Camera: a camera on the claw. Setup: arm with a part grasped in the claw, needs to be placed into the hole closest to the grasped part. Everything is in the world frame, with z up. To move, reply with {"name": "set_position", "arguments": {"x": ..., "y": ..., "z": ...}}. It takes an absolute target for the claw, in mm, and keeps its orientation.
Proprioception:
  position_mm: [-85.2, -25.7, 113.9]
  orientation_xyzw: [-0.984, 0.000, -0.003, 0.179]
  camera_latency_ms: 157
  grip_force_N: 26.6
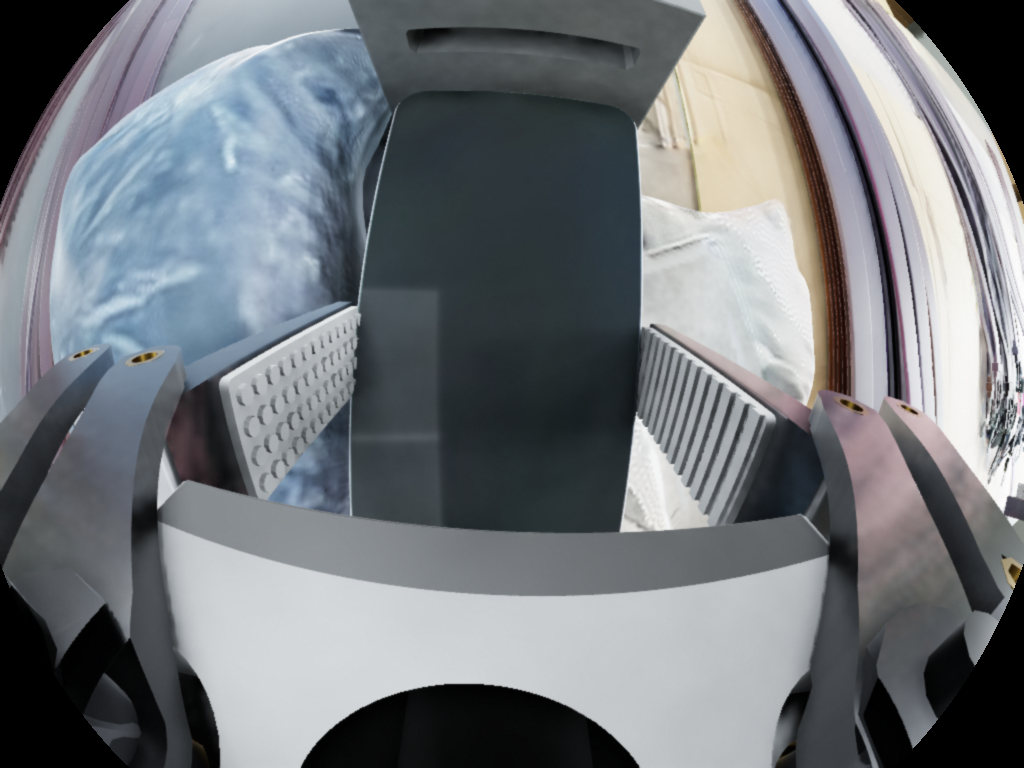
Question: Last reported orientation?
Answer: [-0.984, 0.000, -0.003, 0.179]

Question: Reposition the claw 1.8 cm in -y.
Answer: {"name": "set_position", "arguments": {"x": -85.2, "y": -43.7, "z": 113.9}}
